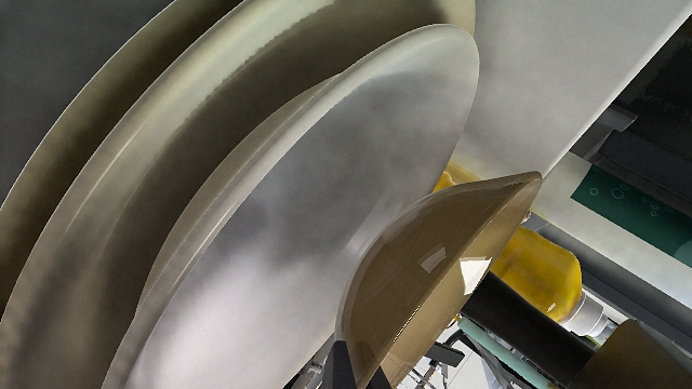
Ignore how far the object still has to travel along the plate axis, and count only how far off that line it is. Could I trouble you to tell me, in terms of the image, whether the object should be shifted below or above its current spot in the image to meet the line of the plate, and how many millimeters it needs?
Below, 15 mm
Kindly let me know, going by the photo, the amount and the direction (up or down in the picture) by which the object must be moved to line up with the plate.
Down, 15 mm
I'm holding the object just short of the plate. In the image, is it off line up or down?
up
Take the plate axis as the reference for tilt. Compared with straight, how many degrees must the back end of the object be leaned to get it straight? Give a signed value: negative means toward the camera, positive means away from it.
+7°
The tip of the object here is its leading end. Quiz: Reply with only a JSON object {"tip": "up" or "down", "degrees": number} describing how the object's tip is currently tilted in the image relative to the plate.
{"tip": "up", "degrees": 2}
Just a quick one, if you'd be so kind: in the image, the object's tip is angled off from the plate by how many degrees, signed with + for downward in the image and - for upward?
-2°
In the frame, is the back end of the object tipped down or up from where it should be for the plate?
down
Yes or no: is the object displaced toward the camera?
No
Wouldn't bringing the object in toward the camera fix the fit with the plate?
Yes
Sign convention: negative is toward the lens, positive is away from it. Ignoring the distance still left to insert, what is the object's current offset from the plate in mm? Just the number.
14
